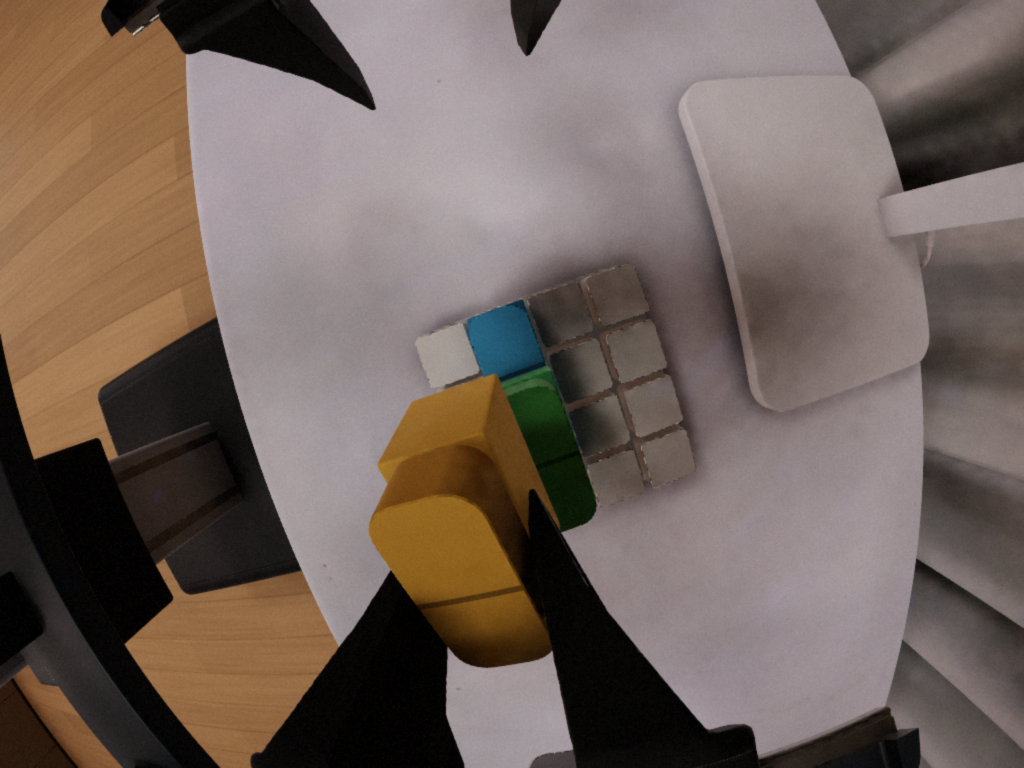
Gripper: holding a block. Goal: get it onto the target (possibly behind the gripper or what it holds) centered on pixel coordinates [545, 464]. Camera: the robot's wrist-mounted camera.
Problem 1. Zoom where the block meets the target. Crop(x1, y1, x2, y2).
crop(290, 240, 690, 640)
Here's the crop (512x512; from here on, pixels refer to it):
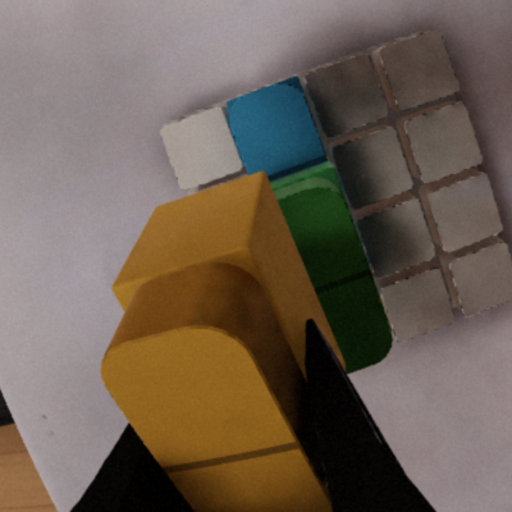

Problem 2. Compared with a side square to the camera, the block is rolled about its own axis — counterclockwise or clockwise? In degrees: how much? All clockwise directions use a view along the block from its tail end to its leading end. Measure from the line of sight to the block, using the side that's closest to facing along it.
30.2 degrees counterclockwise

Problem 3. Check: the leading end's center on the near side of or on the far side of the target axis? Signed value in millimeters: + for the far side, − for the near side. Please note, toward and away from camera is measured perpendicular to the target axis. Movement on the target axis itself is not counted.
-6.4

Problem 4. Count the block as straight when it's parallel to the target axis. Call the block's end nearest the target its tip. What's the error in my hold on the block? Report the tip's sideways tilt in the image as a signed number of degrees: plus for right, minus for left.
2.9°

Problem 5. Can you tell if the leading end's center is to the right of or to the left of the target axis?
left

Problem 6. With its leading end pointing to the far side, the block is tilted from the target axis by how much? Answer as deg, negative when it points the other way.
-14.6

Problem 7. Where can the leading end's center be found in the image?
(255, 292)

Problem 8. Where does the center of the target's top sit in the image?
(326, 287)

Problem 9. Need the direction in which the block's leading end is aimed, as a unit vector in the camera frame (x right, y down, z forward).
[0.05, -0.38, 0.92]

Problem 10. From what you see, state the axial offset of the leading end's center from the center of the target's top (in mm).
22.7

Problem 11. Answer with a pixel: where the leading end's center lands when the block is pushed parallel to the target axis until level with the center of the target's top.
(259, 268)

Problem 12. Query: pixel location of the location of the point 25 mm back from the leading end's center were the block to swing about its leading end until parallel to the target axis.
(249, 327)

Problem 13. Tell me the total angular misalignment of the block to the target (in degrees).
14.8
